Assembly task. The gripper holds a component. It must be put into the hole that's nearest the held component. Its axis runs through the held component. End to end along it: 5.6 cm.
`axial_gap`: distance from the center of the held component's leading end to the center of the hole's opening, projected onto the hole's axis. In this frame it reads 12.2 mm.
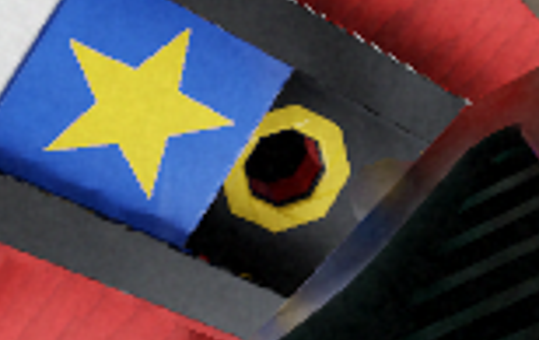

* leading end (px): (374, 192)
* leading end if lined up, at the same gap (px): (306, 196)
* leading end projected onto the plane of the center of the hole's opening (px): (350, 166)
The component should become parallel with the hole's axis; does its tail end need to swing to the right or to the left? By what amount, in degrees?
Can't tell exactly from this view: somewhere between 8.0° left and 28.0° right. I'd look again from closer, or from another side.
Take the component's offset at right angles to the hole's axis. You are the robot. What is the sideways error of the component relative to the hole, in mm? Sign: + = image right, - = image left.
+9.6 mm
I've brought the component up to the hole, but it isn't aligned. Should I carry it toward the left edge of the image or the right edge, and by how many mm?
The left edge, 9.6 mm
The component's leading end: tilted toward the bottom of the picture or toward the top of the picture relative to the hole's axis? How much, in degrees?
Hard to tell from this view: somewhere between 13.0° up and 23.0° down. I'd look again from closer, or from another side.
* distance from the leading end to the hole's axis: 9.7 mm
